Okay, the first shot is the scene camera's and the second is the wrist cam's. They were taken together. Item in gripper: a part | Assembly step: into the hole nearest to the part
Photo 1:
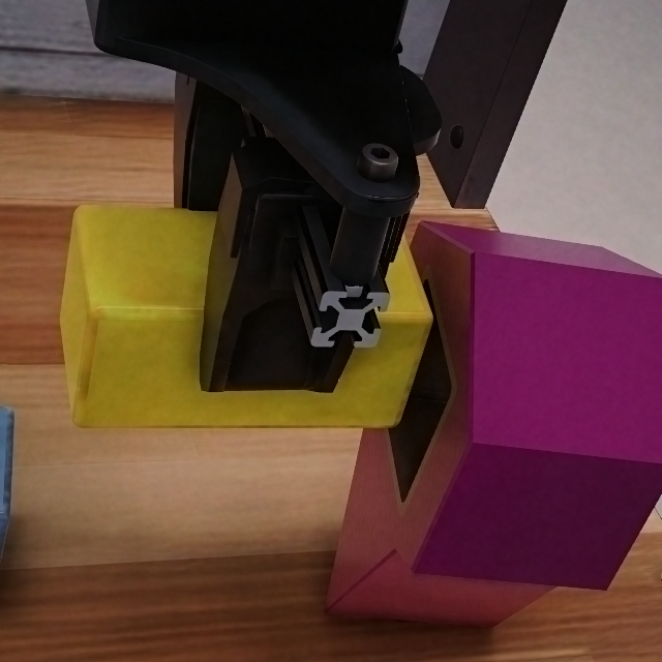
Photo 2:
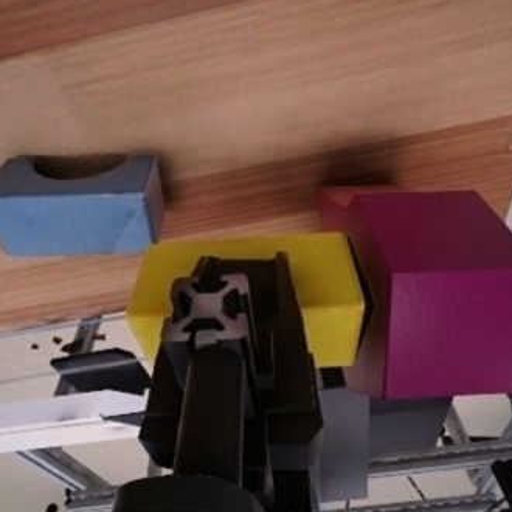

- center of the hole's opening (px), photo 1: (414, 390)
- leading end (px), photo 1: (400, 321)
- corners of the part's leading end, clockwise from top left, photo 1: (400, 212), (438, 317), (400, 431), (367, 325)
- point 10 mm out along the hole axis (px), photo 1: (362, 384)
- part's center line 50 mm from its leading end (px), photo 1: (131, 317)
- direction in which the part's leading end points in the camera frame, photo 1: [0.96, 0.01, 0.28]
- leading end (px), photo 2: (350, 297)
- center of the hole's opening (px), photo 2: (350, 298)
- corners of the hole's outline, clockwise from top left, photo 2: (347, 232), (375, 305), (353, 365), (333, 293)
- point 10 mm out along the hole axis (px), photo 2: (320, 299)
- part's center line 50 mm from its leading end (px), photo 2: (182, 306)
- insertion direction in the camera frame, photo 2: [1.00, -0.03, 0.03]
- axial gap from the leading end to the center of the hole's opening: 3.7 mm
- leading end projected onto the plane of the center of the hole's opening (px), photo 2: (363, 297)
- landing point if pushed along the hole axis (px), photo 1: (419, 324)
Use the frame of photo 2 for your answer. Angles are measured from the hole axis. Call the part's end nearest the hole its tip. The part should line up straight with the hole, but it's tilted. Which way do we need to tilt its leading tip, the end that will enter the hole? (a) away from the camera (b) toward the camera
a
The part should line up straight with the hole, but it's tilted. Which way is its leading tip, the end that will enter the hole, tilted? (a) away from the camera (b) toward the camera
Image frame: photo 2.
b
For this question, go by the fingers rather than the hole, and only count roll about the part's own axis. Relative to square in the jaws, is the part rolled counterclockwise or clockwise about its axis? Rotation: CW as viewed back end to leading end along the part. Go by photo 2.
clockwise
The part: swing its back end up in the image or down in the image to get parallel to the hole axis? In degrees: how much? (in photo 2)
up, 0.8°
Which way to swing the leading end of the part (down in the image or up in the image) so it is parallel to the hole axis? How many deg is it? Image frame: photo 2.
down, 0.8°
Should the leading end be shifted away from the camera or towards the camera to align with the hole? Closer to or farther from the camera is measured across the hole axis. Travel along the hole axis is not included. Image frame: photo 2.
away
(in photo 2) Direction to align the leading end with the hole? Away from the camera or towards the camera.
away
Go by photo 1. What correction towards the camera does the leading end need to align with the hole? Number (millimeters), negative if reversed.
2.1
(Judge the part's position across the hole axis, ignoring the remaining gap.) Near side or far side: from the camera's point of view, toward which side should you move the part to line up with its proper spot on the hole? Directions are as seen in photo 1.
Near side
